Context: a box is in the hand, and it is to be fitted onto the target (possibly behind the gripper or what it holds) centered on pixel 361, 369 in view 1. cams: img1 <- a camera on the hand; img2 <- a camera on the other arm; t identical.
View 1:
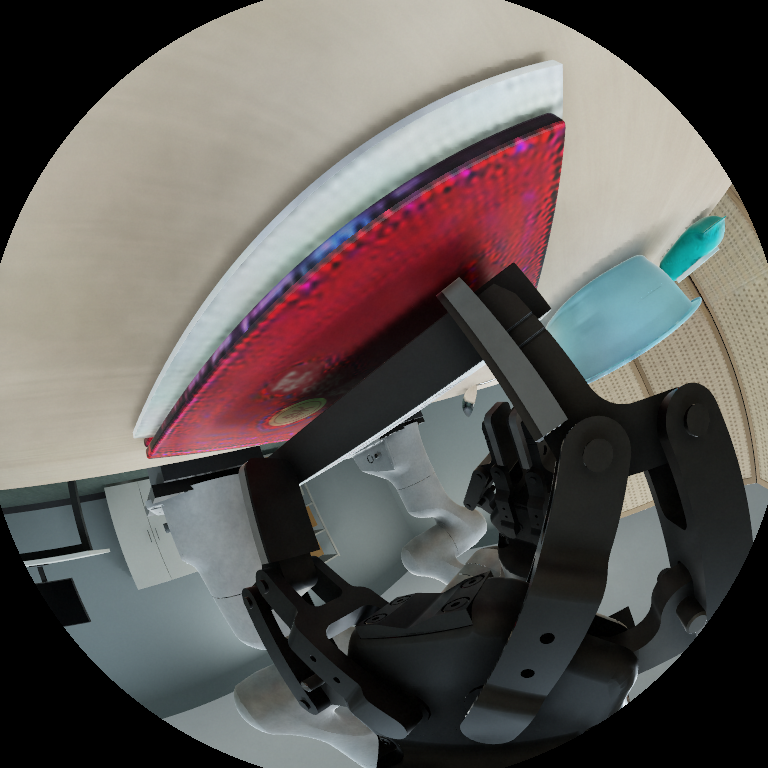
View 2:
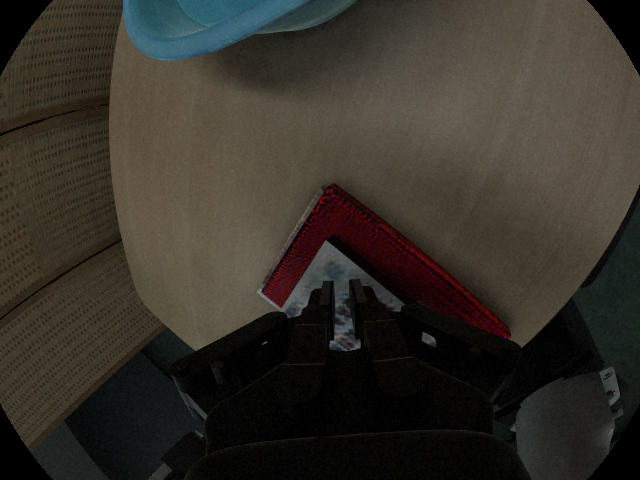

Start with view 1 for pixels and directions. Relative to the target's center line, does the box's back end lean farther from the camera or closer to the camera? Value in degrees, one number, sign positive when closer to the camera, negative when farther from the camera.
-4
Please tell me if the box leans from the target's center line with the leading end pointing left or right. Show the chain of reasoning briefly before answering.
Leading end at (388, 388)
10 mm back along its center line: (399, 405)
If it were straight, that would be at (397, 406)
The difference has a component of 2.7 px right
At about 2.02 px/mm, that's 2.7 / 2.02 = 1.3 mm
Its back end leans asin(1.3 / 10) = 7° that way, so its leading end points left
Answer: Left
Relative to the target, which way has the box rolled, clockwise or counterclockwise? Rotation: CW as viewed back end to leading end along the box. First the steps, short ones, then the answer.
Across its leading end, its midline runs from (301, 453) to (509, 297)
Matched to the target, that would run from (298, 454) to (509, 298)
So it's rolled about 3° counterclockwise
Answer: Counterclockwise
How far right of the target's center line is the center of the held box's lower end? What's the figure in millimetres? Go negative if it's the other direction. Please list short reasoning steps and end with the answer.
Leading end at (388, 388), target at (361, 369)
Gap along the axis ≈ 15.7 mm
Pushed straight on, it lands at (375, 361)
Its miss has a component of 16.3 px right
Scale that way ≈ 1.93 px/mm
Offset = 16.3 / 1.93 = 8.4 mm
Answer: 8.4
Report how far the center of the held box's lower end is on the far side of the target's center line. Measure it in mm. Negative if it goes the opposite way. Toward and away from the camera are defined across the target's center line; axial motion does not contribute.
-1.5
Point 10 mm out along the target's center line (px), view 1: (369, 386)
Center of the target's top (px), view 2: (379, 319)
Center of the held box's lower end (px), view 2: (369, 325)
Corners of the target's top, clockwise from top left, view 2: (324, 182), (512, 336), (405, 393), (260, 292)
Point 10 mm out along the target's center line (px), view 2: (376, 326)
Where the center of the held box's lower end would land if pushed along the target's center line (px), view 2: (373, 313)
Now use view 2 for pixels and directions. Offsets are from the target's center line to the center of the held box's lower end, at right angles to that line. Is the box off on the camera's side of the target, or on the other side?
the camera's side
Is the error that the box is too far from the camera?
No
